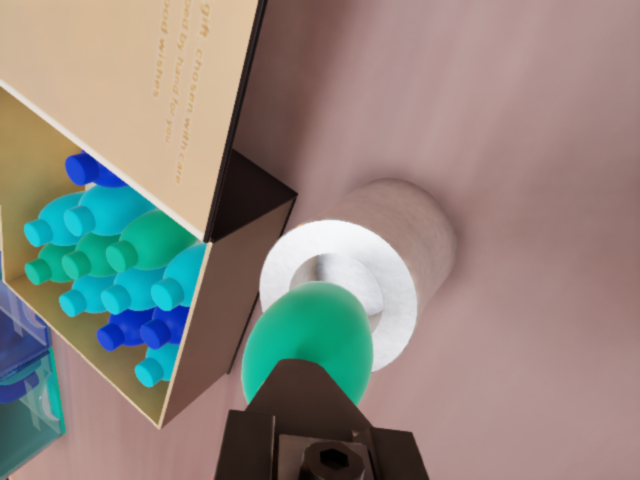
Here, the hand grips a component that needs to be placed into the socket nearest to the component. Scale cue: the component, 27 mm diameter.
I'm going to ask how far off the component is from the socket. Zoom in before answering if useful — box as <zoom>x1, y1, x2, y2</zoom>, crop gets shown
<zoom>240, 170, 470, 400</zoom>
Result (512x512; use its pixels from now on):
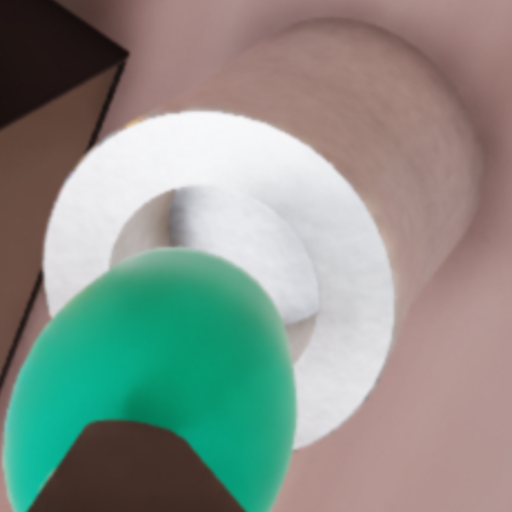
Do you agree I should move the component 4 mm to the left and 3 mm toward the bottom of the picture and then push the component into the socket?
Not yet. Swing the component's rear end 9 degrees to the left and 3 degrees toward the top of the picture, pivoting on its leading end. Then make that move, and push it straight in.
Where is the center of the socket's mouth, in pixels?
[210, 291]
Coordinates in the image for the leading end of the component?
[183, 341]
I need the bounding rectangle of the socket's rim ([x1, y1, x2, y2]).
[108, 185, 318, 392]
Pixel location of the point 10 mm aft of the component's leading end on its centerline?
[166, 385]
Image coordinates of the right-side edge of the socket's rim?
[318, 304]
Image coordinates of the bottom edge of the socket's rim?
[209, 392]
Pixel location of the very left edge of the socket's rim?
[108, 278]
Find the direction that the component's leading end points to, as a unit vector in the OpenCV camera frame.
[0.18, -0.28, 0.94]
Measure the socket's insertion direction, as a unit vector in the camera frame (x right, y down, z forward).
[0.32, -0.23, 0.92]
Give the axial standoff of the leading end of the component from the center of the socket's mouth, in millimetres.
24
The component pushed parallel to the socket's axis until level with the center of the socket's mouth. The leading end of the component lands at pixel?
[243, 270]
